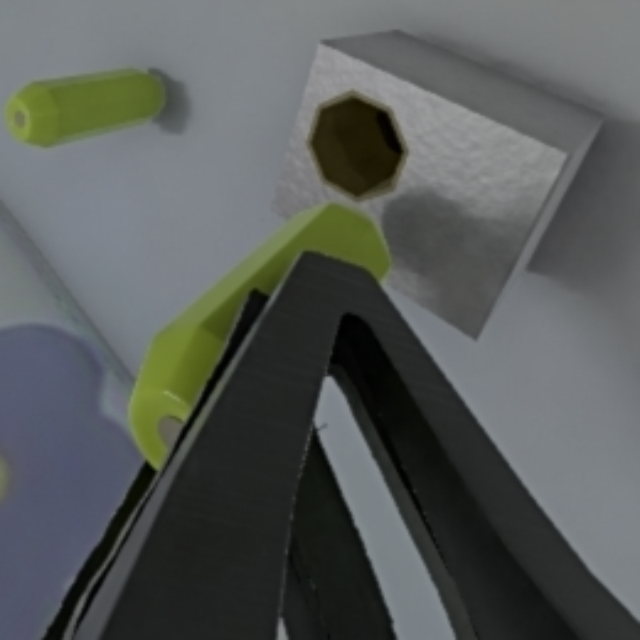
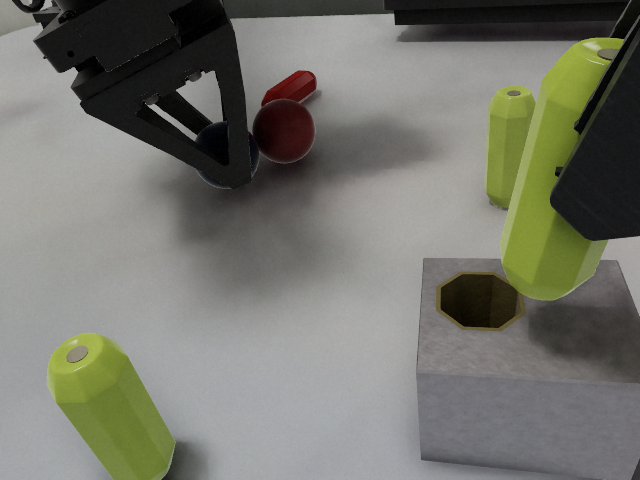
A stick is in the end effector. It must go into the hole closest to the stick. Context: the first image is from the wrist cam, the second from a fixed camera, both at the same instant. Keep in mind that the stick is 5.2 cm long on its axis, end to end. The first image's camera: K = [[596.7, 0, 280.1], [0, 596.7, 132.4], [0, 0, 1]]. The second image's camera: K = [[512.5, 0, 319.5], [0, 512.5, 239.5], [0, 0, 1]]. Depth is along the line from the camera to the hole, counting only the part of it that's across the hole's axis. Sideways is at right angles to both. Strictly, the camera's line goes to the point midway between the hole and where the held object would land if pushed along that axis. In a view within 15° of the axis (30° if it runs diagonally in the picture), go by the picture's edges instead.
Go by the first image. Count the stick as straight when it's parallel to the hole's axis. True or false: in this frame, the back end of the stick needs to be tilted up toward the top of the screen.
True
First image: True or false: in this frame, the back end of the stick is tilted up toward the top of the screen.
False
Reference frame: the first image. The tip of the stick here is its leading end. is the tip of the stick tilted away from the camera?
yes
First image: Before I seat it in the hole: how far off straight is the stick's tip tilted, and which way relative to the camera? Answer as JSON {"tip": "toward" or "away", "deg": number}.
{"tip": "away", "deg": 3}
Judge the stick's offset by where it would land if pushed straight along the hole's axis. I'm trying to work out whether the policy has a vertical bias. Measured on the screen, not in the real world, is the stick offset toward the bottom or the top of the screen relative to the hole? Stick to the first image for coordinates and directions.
Bottom
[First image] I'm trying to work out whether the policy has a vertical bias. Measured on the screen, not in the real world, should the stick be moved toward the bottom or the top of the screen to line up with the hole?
Top
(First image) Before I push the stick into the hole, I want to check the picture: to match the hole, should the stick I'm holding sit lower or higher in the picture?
higher
